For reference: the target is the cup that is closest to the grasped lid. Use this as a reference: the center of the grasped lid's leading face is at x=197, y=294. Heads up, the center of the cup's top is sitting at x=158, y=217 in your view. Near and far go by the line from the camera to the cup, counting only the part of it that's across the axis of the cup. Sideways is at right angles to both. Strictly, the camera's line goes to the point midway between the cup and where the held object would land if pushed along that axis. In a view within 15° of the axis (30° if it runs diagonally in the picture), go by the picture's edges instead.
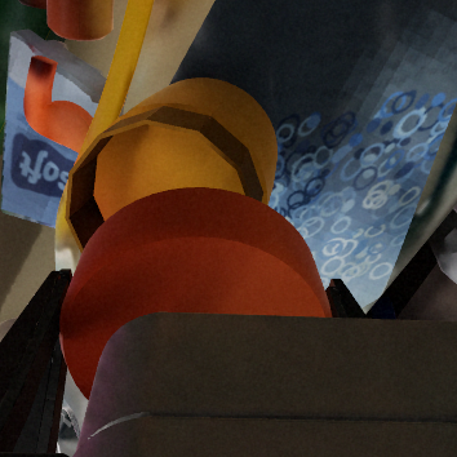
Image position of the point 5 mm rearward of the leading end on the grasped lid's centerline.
x=197, y=304
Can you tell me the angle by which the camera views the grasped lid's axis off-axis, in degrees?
37°
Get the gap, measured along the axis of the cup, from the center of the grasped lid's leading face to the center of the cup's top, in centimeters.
1.86 cm
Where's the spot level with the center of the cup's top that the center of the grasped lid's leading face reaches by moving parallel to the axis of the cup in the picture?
x=209, y=263
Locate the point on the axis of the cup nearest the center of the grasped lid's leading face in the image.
x=140, y=242
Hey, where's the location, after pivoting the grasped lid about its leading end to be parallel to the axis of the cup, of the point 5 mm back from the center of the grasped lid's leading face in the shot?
x=194, y=303
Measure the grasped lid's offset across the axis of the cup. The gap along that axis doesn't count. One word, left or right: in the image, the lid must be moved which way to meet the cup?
left
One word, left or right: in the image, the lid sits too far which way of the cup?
right
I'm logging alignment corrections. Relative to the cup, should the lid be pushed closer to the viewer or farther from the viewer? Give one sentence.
It should be pushed closer to the viewer.
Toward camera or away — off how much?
6.5 mm away from the camera.
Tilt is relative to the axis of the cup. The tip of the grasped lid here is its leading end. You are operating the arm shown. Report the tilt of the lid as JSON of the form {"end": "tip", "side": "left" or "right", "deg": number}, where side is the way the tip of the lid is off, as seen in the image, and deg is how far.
{"end": "tip", "side": "left", "deg": 12}
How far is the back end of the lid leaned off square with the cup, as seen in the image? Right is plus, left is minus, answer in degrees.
12°
